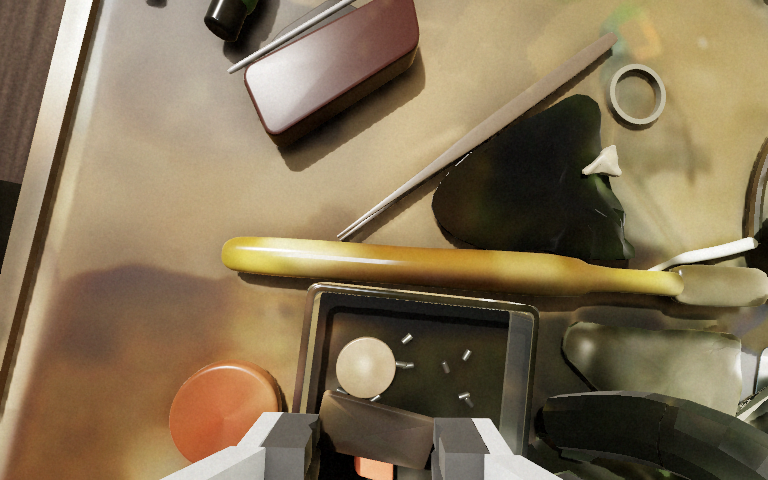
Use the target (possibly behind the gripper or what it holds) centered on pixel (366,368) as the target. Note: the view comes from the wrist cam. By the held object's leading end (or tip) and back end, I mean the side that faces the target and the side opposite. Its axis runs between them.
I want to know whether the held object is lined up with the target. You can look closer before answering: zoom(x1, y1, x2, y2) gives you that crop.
zoom(230, 260, 450, 480)
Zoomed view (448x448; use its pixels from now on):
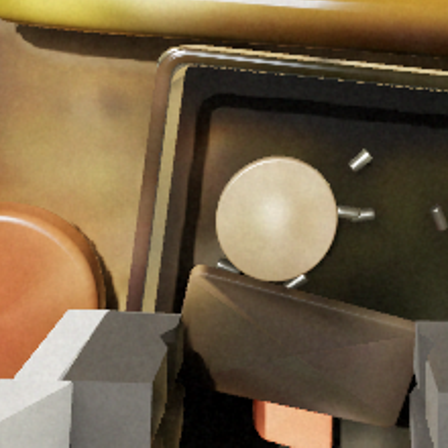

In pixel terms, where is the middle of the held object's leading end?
(297, 341)

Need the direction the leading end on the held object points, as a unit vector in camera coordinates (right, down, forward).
[0.01, -0.16, 0.99]

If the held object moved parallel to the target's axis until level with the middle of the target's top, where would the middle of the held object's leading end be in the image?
(288, 268)

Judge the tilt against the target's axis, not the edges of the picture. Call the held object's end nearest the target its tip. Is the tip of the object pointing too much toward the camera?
Yes

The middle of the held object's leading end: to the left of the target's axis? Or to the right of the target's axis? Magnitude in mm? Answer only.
right, 0.8 mm

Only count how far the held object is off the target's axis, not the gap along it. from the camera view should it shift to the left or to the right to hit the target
to the left

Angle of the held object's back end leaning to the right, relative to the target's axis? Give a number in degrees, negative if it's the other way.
-8

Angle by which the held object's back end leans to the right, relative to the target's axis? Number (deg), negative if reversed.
-8

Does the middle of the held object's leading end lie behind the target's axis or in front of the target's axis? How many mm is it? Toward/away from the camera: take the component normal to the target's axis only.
behind, 7.9 mm
